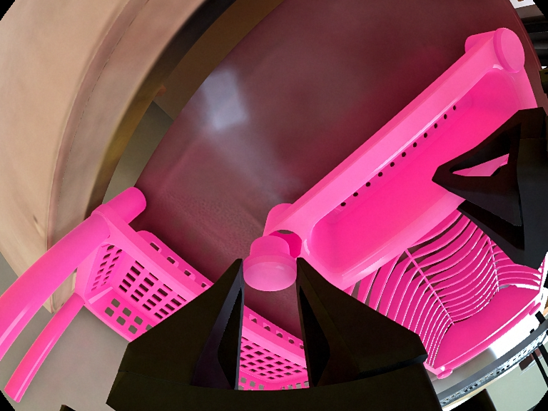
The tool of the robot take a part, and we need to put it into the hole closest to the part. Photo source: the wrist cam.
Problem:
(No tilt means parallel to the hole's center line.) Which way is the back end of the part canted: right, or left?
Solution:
It's canted right.
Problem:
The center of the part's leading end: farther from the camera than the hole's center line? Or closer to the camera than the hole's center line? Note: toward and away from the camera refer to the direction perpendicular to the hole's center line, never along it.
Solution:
Closer
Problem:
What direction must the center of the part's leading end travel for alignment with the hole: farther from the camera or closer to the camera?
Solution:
Farther
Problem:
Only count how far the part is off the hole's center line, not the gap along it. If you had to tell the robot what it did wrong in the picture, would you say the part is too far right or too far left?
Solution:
I'd say it's too far left.
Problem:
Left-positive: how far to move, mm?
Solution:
-8.0 mm
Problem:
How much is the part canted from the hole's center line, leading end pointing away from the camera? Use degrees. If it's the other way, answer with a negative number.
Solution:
-10.5
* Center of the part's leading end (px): (269, 249)
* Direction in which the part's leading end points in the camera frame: [-0.02, -0.61, 0.79]
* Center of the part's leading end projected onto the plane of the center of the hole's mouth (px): (271, 240)
